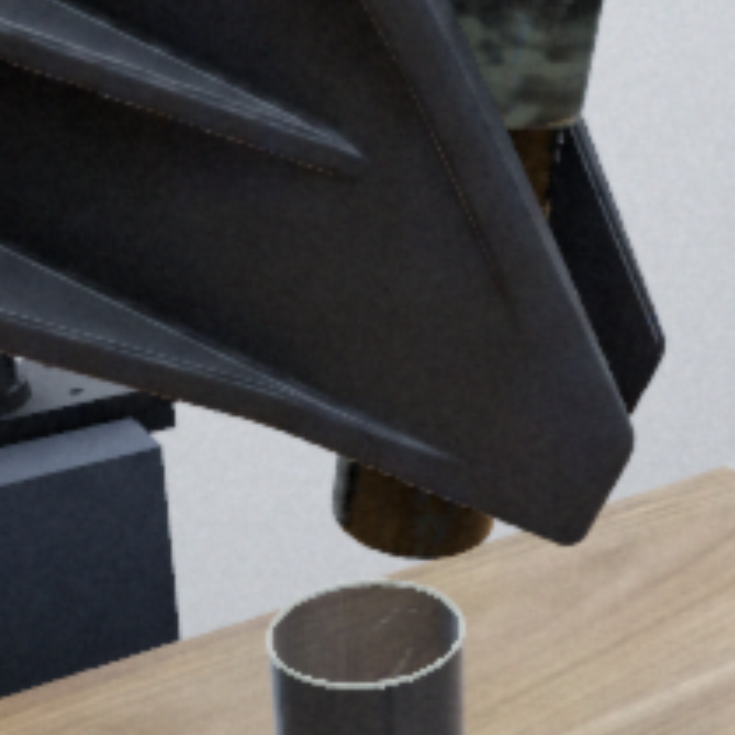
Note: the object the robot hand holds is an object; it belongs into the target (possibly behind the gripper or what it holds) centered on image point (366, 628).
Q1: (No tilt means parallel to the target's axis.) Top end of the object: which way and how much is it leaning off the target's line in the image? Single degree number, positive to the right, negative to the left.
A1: 9°
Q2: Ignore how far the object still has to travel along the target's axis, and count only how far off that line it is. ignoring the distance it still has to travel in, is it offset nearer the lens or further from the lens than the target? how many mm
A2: further from the lens, 4.4 mm
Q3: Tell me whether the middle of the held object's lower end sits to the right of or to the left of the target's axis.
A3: right
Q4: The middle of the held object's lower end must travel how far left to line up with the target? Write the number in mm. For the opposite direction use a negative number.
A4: 4.9
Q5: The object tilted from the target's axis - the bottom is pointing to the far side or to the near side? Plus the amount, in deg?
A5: 6° to the far side
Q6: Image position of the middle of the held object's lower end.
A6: (412, 515)
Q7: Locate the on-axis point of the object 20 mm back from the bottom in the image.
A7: (440, 329)
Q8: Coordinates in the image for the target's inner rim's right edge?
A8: (459, 622)
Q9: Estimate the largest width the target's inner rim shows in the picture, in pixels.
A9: 188
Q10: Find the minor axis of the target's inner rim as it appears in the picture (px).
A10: 100
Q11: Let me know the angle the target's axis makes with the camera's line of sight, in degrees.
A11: 59
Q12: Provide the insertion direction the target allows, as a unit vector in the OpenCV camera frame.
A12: [0.01, 0.95, 0.30]
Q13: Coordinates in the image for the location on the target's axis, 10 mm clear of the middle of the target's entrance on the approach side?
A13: (361, 534)
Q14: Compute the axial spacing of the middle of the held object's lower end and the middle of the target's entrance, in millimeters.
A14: 9.5
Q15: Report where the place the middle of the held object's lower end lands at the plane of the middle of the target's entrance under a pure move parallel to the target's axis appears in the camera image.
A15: (415, 601)
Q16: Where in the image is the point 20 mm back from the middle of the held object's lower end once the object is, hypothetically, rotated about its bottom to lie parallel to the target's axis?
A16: (405, 320)
